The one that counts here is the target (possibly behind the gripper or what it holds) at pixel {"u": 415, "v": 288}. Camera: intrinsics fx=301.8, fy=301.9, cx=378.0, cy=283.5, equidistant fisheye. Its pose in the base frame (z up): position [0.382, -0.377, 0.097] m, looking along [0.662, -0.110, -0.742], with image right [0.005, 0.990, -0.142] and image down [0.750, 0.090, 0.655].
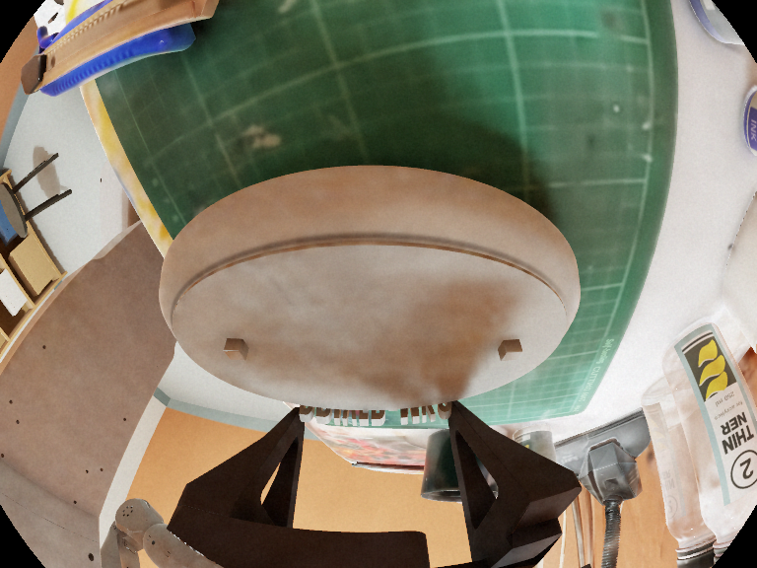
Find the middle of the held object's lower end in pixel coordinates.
[368, 327]

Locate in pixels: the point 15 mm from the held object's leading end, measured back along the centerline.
[368, 365]

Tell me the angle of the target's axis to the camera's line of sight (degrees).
42 degrees

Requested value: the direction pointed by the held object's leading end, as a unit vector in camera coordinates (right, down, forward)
[-0.02, -0.75, 0.67]

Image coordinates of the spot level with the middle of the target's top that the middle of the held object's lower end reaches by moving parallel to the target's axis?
[378, 279]

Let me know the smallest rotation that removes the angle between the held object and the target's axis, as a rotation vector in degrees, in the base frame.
[9, -7, 0]

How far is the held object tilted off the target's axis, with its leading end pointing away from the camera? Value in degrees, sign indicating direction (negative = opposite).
-6

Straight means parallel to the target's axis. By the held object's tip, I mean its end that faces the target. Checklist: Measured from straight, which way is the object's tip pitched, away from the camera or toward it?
The tip is pitched 6° toward the camera.

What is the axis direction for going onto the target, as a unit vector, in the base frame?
[0.00, 0.00, -1.00]

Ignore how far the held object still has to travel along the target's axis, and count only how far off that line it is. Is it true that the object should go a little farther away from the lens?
Yes

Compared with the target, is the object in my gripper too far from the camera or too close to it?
It's too close to the camera.

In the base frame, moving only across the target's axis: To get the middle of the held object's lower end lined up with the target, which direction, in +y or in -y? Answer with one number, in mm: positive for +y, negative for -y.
15.3

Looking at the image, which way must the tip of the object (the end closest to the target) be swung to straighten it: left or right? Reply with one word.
right

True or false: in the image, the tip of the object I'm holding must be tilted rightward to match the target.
True
